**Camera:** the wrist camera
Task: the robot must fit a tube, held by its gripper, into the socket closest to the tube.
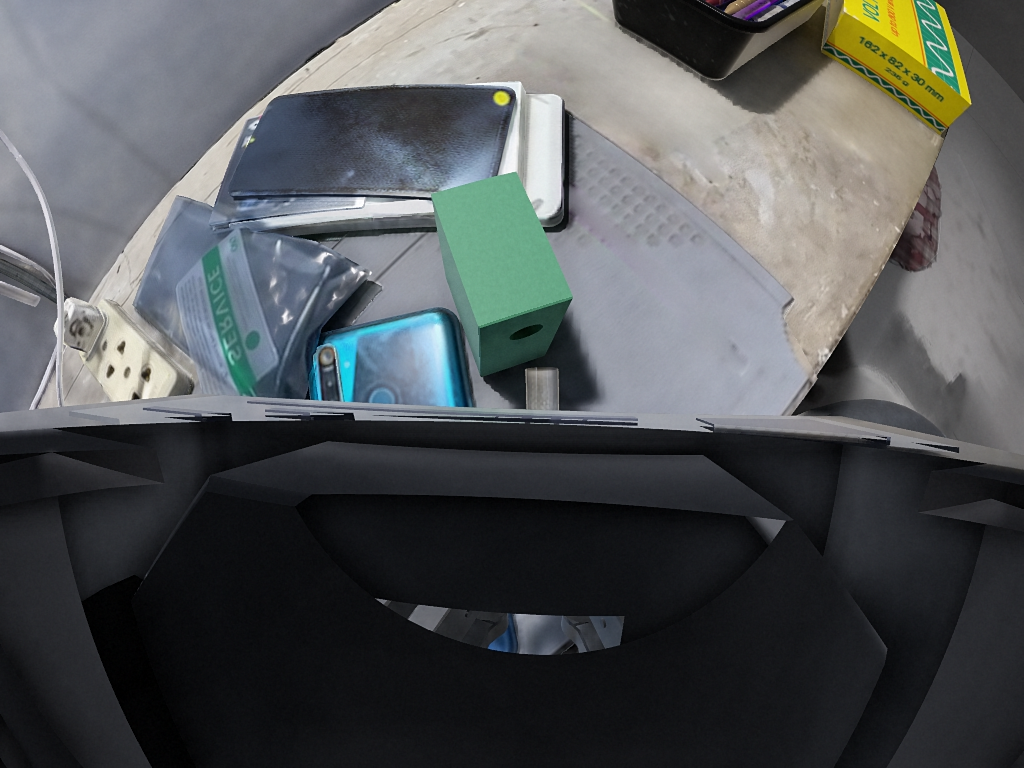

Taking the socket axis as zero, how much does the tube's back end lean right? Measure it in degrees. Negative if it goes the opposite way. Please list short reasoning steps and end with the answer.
Leading end at (541, 369)
10 mm back along its center line: (542, 399)
If it were straight, that would be at (552, 397)
The difference has a component of 10.2 px left
At about 3.07 px/mm, that's 10.2 / 3.07 = 3.3 mm
Its back end leans asin(3.3 / 10) = 19° that way, so its leading end points right
=> -19
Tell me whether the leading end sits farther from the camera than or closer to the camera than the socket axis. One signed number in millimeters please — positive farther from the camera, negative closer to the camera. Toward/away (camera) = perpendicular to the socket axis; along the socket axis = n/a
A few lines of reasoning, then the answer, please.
Leading end at (541, 369), socket at (526, 332)
Gap along the axis ≈ 13.4 mm
Pushed straight in, it lands at (527, 332)
Its miss has a component of 0.3 px farther from the camera
Scale that way ≈ 0.78 px/mm
Offset = 0.3 / 0.78 = 0.4 mm
=> 0.4
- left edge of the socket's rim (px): (509, 338)
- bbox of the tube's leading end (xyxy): [525, 367, 558, 370]
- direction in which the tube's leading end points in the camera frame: [-0.02, -1.00, 0.08]
